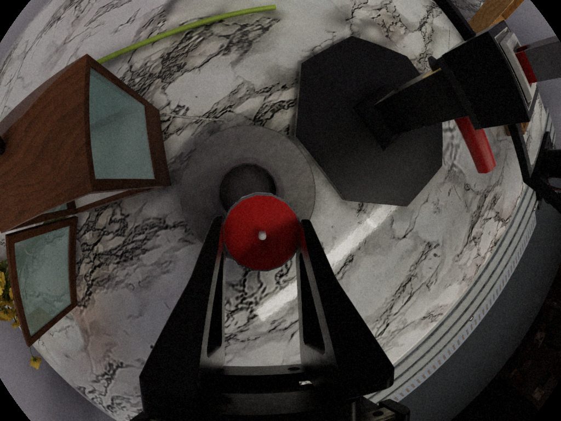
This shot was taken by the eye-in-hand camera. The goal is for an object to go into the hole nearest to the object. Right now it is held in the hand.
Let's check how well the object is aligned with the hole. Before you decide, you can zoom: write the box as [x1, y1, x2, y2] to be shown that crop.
[150, 110, 350, 310]
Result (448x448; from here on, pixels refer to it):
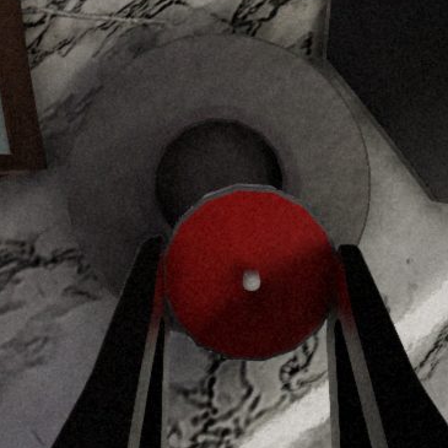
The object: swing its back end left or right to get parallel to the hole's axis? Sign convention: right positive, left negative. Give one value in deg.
1
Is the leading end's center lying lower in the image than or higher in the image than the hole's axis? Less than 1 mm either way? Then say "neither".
Lower
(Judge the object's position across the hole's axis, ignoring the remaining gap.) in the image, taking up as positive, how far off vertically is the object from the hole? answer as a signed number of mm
-17 mm
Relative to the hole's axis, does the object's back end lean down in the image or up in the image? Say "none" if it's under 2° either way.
none
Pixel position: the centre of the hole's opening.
[218, 187]
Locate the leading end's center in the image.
[248, 264]
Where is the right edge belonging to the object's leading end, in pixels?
[329, 262]
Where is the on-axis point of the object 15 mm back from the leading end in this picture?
[250, 278]
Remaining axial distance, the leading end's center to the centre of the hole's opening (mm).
Can't tell exactly when looking along the axis: roughly 15 to 30 mm. A look from the side would help.
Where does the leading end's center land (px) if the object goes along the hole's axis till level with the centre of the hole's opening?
[244, 246]
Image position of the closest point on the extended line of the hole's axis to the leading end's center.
[217, 193]
